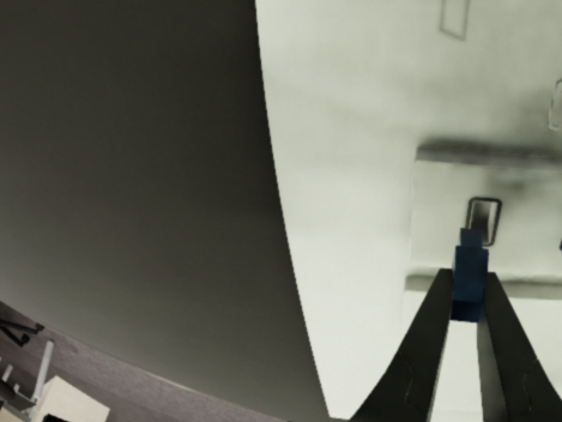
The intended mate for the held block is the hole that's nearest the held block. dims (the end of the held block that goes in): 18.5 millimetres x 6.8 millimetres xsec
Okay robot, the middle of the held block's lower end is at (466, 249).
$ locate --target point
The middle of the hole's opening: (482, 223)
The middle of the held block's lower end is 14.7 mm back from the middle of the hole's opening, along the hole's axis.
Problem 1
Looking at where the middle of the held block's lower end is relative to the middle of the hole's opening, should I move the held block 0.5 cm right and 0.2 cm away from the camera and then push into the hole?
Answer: No. Roll the held block 3° counterclockwise, as seen from its rear end. Then make that move, and push it straight in.

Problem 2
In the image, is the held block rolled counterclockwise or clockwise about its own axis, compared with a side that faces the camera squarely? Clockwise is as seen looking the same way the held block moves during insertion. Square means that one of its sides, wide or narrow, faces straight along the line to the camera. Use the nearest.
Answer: Clockwise
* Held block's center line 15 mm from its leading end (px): (466, 284)
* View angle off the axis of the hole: 43°
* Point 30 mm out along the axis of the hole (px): (483, 290)
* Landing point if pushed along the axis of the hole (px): (466, 218)
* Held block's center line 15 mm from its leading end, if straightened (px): (466, 285)
